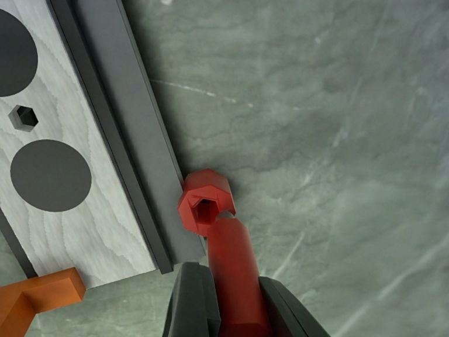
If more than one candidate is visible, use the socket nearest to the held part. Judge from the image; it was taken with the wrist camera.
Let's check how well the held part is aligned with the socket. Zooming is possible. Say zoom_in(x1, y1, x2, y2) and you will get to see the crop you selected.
zoom_in(160, 190, 280, 310)
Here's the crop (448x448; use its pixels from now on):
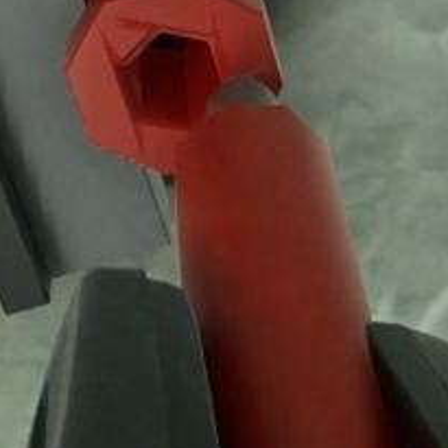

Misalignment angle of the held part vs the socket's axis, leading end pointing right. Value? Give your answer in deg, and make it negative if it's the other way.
0.8

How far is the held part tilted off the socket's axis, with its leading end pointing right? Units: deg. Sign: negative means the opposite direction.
0.8

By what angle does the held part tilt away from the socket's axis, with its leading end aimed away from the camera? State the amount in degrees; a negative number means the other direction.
-0.5

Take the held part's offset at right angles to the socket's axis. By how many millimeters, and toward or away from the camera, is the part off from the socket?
1.1 mm away from the camera.
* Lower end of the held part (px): (239, 93)
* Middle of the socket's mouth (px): (175, 80)
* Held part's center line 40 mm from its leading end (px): (283, 398)
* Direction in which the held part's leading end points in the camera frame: [-0.07, -0.36, 0.93]
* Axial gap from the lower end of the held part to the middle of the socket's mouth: 2.0 mm
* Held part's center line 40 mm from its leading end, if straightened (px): (292, 392)
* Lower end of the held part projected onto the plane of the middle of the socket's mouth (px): (237, 83)
